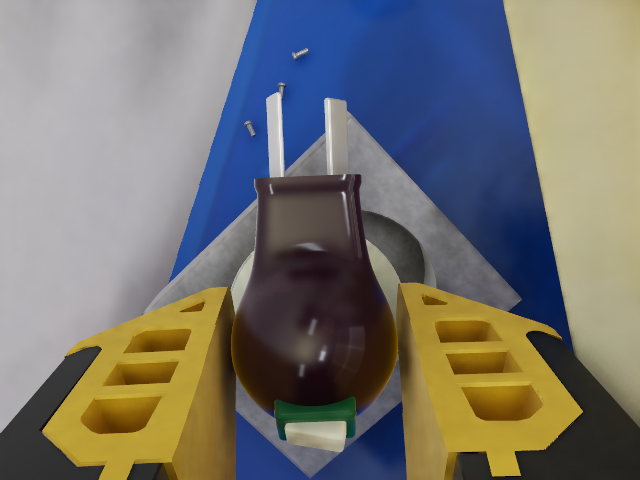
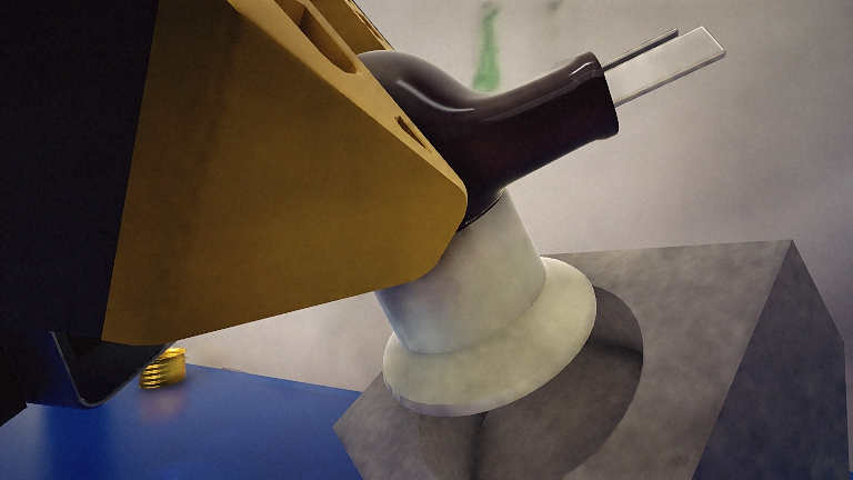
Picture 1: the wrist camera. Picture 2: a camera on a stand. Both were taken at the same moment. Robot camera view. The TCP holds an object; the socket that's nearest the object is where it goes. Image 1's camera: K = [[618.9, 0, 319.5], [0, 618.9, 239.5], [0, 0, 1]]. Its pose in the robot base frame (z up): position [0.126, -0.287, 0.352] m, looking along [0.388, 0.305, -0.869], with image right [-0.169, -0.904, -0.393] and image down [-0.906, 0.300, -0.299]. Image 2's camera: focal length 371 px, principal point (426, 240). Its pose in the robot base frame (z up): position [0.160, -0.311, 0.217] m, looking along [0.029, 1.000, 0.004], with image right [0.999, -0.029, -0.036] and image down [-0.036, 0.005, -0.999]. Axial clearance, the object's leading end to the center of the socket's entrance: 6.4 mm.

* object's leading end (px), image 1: (316, 313)
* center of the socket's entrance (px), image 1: (349, 294)
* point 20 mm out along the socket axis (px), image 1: (353, 320)
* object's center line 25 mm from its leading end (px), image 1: (315, 329)
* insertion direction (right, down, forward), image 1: [0.00, -0.24, 0.97]
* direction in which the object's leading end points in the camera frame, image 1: [0.01, -0.04, 1.00]
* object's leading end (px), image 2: (482, 326)
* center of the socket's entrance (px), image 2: (514, 368)
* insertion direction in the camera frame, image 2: [0.61, 0.75, 0.24]
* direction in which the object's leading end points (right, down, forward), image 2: [0.44, 0.85, 0.30]
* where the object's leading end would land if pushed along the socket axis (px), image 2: (499, 345)
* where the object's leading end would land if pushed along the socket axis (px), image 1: (317, 305)

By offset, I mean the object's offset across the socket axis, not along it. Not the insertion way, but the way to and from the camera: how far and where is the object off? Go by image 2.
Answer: 9.8 mm too far from the camera

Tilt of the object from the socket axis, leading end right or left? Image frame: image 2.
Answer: left

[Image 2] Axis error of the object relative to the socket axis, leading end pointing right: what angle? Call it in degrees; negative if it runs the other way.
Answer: -11

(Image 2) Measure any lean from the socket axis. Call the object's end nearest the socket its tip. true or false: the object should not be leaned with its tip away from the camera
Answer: true

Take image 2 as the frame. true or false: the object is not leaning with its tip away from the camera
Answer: false

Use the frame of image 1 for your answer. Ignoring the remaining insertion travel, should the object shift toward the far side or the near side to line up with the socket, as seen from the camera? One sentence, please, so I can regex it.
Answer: It should shift toward the near side.
